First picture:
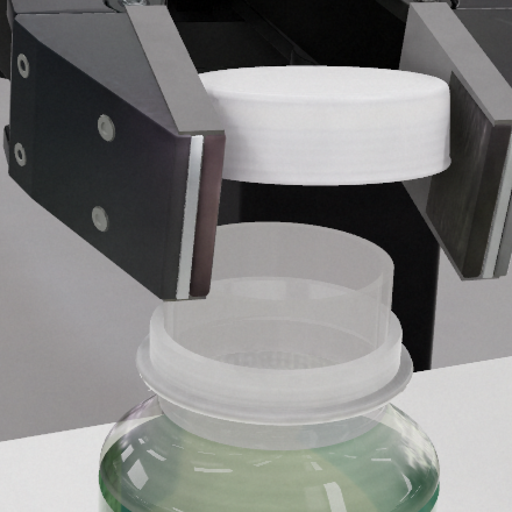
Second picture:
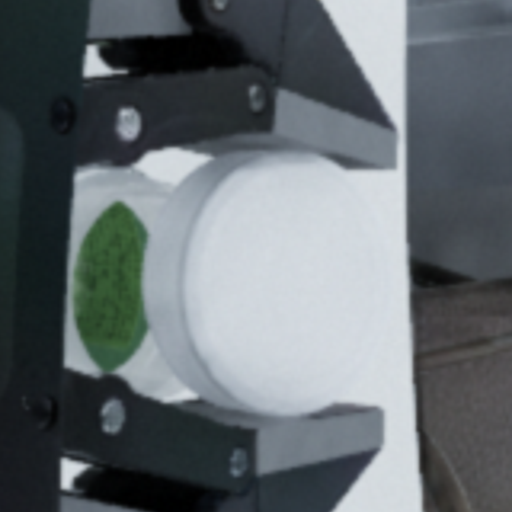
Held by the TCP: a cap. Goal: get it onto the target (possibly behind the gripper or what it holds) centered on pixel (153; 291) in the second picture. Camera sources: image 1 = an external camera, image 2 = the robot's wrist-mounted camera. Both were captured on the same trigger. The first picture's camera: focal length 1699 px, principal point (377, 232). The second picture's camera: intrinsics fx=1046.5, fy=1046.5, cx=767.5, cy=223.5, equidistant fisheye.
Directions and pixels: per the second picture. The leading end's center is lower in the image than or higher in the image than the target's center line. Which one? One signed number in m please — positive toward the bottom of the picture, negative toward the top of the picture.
-0.0028
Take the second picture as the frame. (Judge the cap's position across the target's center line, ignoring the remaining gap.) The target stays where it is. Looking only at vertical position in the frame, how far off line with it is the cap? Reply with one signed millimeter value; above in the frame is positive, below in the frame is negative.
+2.8 mm
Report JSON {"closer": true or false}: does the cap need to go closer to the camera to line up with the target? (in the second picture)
{"closer": true}
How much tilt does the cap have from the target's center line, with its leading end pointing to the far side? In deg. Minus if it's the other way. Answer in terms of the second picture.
8
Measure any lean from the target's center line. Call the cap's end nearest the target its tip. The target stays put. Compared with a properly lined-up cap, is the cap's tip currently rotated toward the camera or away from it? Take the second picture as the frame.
The tip is rotated 8° away from the camera.
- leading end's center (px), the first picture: (315, 161)
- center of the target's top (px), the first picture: (279, 260)
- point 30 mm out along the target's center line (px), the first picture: (288, 68)
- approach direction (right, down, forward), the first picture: [-0.06, 0.94, 0.34]
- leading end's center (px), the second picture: (254, 281)
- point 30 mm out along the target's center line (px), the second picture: (274, 302)
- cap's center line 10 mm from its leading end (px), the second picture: (290, 283)
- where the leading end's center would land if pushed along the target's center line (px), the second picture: (185, 276)
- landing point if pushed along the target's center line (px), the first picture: (309, 274)
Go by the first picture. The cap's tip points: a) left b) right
b
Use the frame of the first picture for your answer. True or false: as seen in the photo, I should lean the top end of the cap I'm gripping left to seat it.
False
